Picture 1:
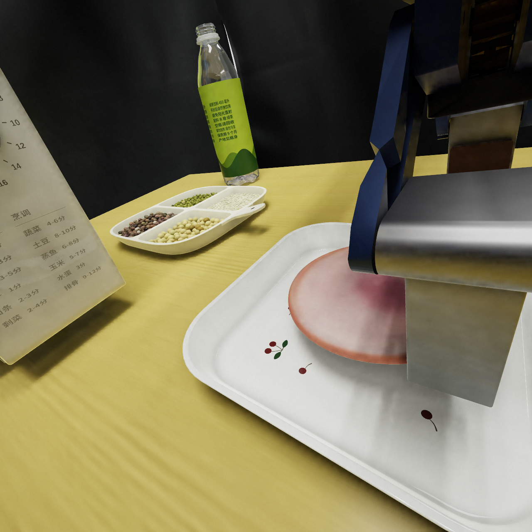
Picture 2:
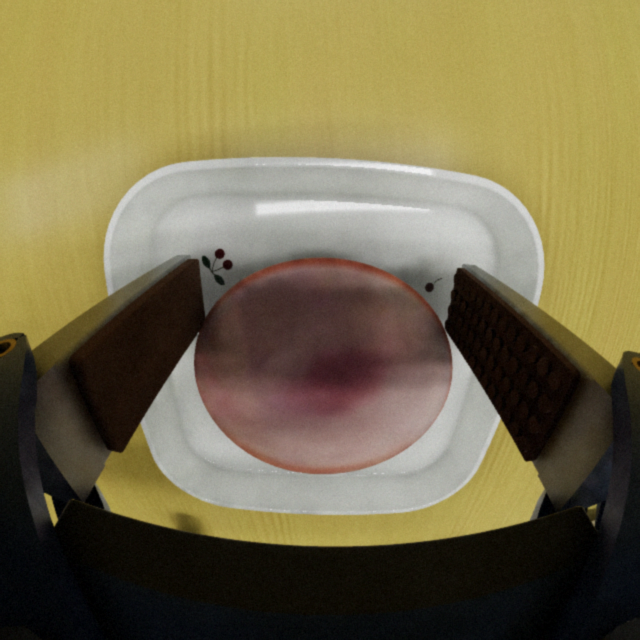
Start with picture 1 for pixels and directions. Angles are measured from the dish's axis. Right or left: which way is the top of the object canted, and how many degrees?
Left, 3 degrees
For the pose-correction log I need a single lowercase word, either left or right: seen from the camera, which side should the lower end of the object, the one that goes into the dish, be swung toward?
left
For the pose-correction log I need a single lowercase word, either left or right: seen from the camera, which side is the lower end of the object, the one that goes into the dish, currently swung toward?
right
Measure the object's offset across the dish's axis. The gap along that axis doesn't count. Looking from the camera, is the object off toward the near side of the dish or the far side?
Near side
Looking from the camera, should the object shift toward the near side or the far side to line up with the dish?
Far side
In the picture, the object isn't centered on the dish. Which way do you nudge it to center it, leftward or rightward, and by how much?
Leftward, 5.6 mm
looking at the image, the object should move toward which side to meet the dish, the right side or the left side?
the left side
